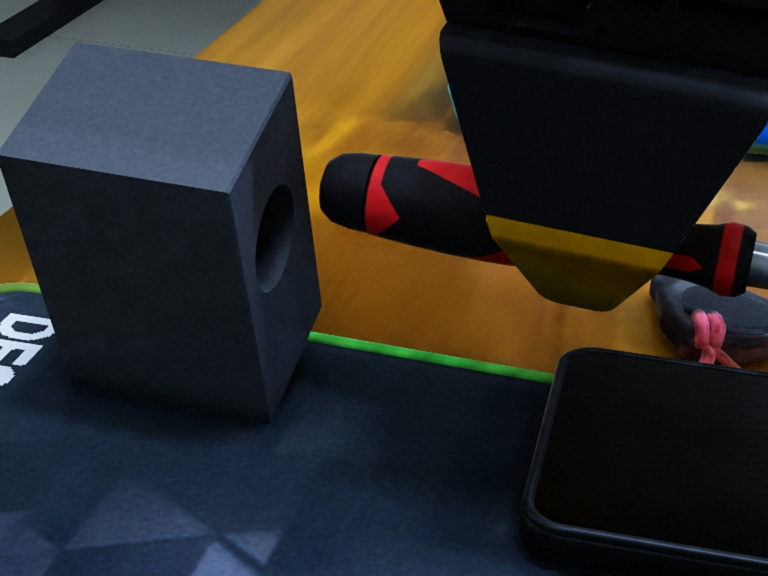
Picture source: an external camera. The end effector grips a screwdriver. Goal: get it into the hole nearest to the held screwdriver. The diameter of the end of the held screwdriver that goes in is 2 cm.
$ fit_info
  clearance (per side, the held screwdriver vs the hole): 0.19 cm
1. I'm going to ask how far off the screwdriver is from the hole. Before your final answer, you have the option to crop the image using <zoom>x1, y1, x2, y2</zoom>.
<zoom>160, 0, 550, 390</zoom>
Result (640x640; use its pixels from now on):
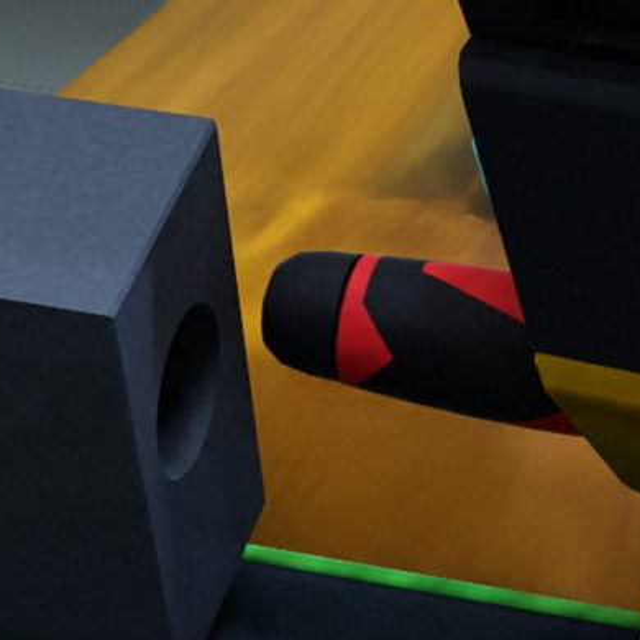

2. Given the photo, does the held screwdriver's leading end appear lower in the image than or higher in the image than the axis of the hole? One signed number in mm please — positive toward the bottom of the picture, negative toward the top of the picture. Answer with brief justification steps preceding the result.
Leading end at (267, 302), hole at (189, 390)
Gap along the axis ≈ 5.2 mm
Pushed straight in, it lands at (230, 297)
Its miss has a component of 99.2 px toward the top of the picture
Scale that way ≈ 7.43 px/mm
Offset = 99.2 / 7.43 = 13.4 mm
Final answer: -13.4

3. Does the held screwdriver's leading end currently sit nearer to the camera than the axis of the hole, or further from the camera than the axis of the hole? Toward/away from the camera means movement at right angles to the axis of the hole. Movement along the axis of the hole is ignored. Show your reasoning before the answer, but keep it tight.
Leading end at (267, 302), hole at (189, 390)
Gap along the axis ≈ 5.2 mm
Pushed straight in, it lands at (230, 297)
Its miss has a component of 26.0 px further from the camera
Scale that way ≈ 2.28 px/mm
Offset = 26.0 / 2.28 = 11.4 mm
Final answer: Further

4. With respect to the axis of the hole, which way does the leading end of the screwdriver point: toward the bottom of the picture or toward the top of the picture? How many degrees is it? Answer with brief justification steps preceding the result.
Leading end at (267, 302)
30 mm back along its center line: (479, 342)
If it were straight, that would be at (479, 337)
The difference has a component of 5.8 px toward the bottom of the picture
At about 7.5 px/mm, that's 5.8 / 7.5 = 0.8 mm
Its back end leans asin(0.8 / 30) = 2° that way, so its leading end points toward the top of the picture
Final answer: 2° up

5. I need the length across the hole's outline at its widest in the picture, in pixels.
180

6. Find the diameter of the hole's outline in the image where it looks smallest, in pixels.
56

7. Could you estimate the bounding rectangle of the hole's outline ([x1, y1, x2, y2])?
[156, 301, 219, 479]

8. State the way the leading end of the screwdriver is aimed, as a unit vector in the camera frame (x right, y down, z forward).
[-0.95, -0.19, 0.23]

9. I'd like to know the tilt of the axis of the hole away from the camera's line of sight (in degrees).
72

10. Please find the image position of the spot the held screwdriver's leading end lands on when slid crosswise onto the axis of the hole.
(226, 397)
